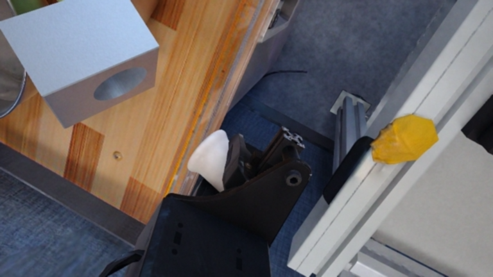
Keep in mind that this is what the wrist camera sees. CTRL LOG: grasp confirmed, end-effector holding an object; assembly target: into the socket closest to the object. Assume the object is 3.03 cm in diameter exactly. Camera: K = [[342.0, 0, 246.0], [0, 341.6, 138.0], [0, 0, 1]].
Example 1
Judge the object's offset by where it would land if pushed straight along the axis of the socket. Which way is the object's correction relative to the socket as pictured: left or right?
Left
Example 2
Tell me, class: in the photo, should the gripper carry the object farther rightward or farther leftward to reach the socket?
It should carry it farther leftward.
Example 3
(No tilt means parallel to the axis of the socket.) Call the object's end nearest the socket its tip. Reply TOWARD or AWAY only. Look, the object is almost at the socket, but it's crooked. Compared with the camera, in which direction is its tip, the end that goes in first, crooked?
AWAY
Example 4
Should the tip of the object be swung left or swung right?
It should be swung right.
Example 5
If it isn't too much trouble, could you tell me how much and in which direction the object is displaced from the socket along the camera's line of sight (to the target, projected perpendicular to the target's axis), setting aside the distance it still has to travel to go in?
12.0 mm away from the camera
